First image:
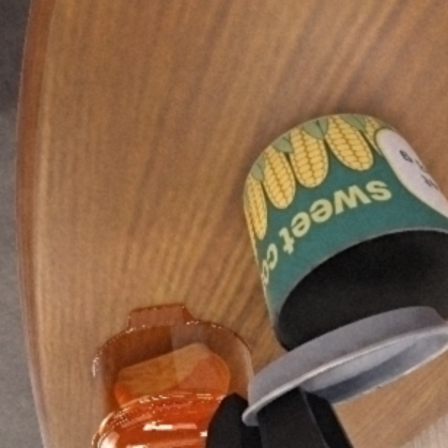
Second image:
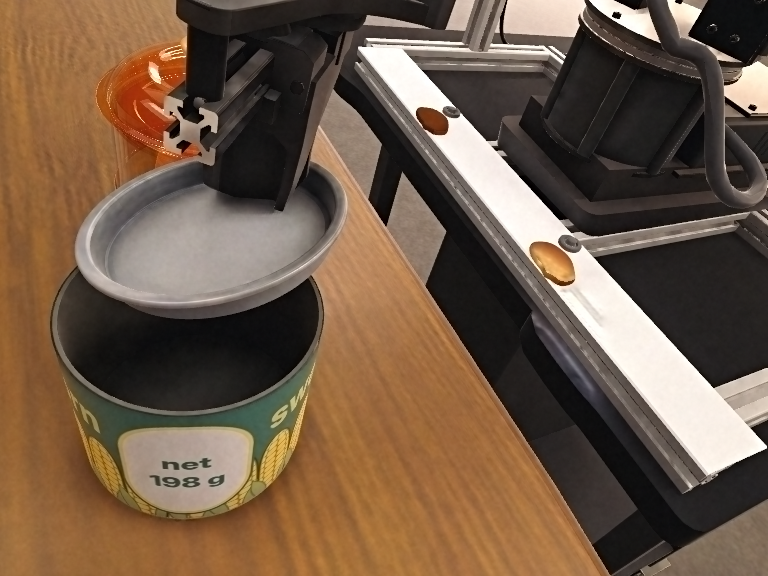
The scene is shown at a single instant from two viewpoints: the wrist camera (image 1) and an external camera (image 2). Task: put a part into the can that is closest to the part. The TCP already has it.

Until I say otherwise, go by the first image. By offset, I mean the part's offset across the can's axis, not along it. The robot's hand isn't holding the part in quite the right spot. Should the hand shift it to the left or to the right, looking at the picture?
It should shift it to the right.
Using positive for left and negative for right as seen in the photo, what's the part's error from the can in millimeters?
+15.5 mm
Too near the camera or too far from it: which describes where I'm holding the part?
Too far from it.
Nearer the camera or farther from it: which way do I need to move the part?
Nearer the camera.
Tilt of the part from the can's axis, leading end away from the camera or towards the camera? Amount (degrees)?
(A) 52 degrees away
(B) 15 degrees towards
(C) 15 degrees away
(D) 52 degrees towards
B
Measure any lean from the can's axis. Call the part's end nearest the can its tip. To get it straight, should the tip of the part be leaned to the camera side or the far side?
Lean it 15° to the far side.
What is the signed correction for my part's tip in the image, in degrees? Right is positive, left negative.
3°
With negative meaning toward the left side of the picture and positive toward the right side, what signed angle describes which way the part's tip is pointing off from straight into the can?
-3°
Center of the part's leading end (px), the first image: (343, 355)
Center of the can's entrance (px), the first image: (381, 304)
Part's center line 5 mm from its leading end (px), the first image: (350, 371)
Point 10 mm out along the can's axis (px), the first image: (393, 332)
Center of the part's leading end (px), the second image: (223, 240)
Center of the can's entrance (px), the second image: (197, 305)
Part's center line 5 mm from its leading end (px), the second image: (218, 224)
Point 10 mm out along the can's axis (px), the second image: (196, 278)
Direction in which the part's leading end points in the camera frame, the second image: [0.04, 0.75, 0.67]
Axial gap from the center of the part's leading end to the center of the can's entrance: 9.7 mm
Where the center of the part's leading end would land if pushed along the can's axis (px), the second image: (222, 266)
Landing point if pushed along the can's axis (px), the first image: (334, 328)
